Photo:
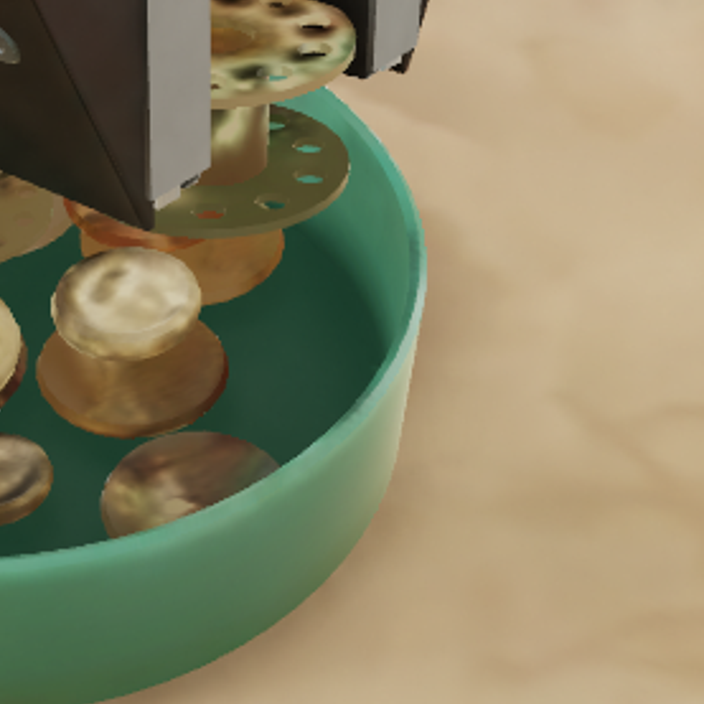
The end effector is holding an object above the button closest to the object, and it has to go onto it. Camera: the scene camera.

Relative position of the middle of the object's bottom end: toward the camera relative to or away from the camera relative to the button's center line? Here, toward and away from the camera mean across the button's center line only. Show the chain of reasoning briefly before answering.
Bottom at (212, 169), button at (199, 494)
Gap along the axis ≈ 39.9 mm
Pushed straight on, it lands at (202, 533)
Its miss has a component of 38.7 px toward the camera
Scale that way ≈ 8.22 px/mm
Offset = 38.7 / 8.22 = 4.7 mm
=> Toward
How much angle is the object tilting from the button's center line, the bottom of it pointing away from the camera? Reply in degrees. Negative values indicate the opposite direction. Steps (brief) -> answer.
If it were straight, the object would be seen about 54° from end-on
It's seen about 61° from end-on
Its tail end leans 61 - 54 = 7° away from the camera, so its bottom points toward the camera
=> -7
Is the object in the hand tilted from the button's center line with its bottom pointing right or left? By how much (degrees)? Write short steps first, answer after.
Bottom at (212, 169)
10 mm back along its center line: (212, 46)
If it were straight, that would be at (215, 54)
The difference has a component of 3.2 px left
At about 14.04 px/mm, that's 3.2 / 14.04 = 0.2 mm
Its tail end leans asin(0.2 / 10) = 1° that way, so its bottom points right
=> Right, 1°
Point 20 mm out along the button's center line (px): (203, 328)
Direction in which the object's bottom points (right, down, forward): [0.00, 0.85, 0.53]
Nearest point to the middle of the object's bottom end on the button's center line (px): (207, 132)
